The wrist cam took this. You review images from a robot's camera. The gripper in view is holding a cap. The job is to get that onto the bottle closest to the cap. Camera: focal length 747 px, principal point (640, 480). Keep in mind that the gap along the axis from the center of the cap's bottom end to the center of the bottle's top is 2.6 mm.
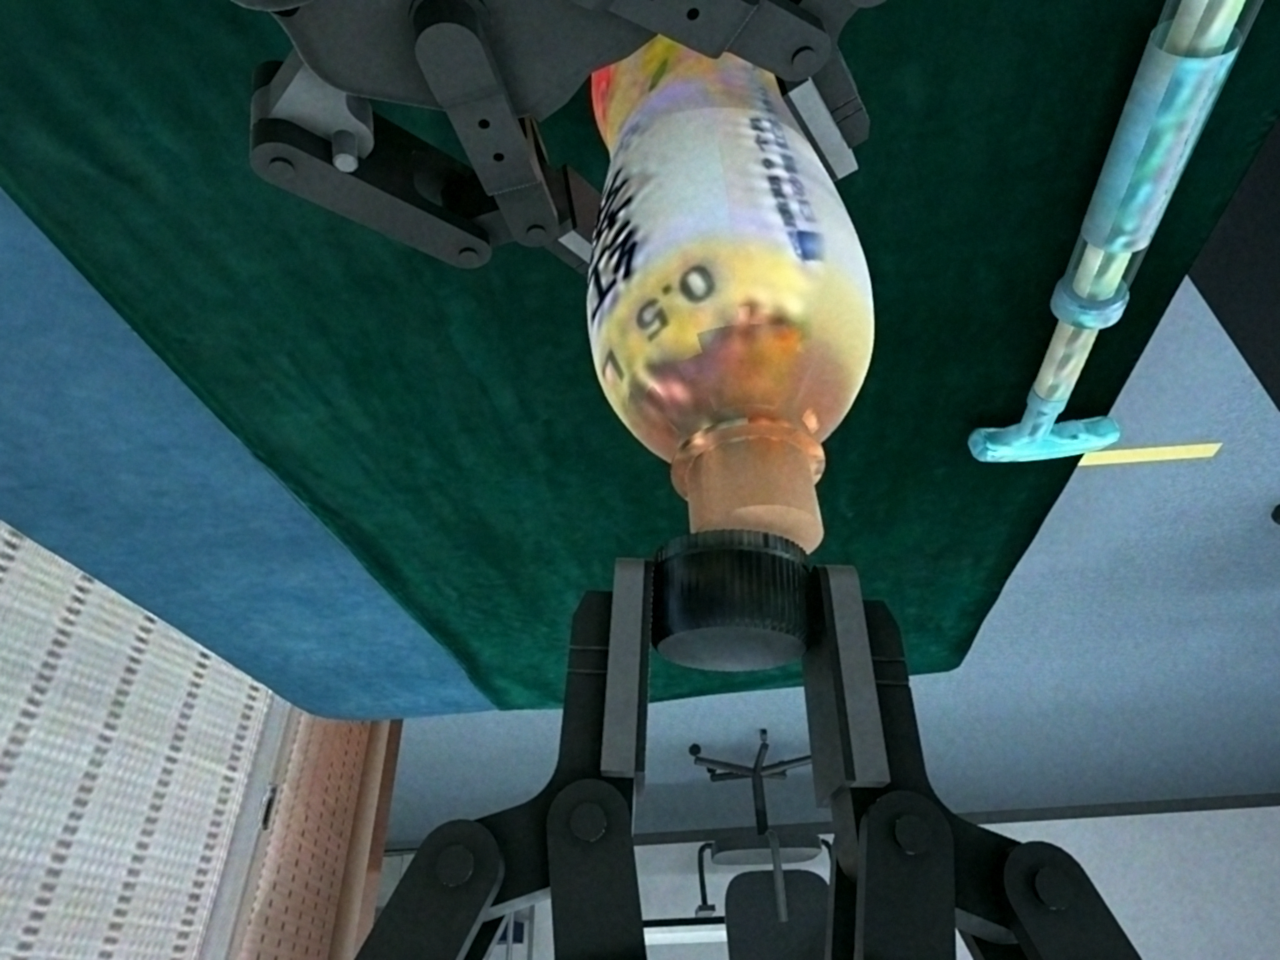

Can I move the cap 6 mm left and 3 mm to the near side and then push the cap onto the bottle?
Not yet. That move goes the wrong way. Swing the cap's tail end 4.5 deg right and 4.4 deg to the near side, pivoting on its leading end. Move the cap 6 mm right and 3 mm to the near side. Then guide it straight on.

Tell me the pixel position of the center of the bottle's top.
(757, 540)

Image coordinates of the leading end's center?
(728, 563)

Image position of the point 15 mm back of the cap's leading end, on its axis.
(730, 639)

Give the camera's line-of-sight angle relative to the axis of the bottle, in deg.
60.5 deg

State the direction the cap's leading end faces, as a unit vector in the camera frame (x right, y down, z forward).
[0.04, -0.87, 0.50]

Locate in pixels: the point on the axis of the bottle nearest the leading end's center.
(758, 552)

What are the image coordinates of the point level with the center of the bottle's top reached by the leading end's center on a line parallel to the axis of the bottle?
(727, 551)
